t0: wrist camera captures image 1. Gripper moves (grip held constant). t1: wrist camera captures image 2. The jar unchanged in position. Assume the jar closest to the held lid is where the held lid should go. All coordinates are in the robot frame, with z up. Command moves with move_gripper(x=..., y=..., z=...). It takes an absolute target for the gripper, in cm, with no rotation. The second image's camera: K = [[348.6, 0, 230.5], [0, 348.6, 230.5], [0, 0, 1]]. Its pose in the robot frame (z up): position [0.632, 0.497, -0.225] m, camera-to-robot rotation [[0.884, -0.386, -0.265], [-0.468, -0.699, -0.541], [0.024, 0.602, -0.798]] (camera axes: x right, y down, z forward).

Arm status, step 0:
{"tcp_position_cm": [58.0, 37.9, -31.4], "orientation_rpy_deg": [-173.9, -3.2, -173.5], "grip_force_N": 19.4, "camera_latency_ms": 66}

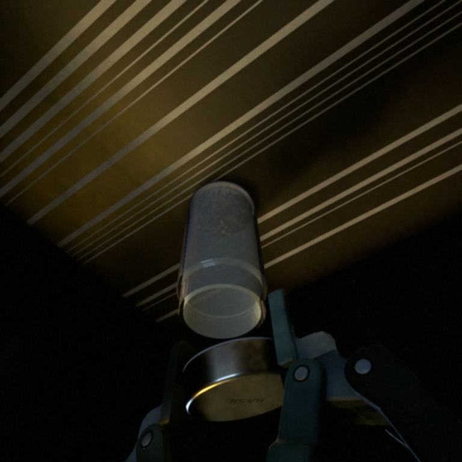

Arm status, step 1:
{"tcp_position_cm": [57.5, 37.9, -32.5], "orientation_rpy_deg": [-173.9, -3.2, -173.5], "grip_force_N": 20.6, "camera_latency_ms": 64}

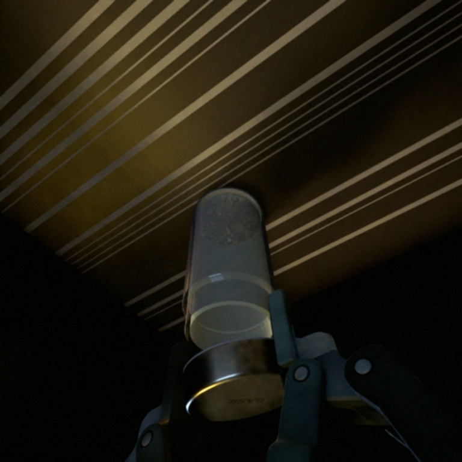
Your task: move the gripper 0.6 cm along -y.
move_gripper(x=57.5, y=37.3, z=-32.5)
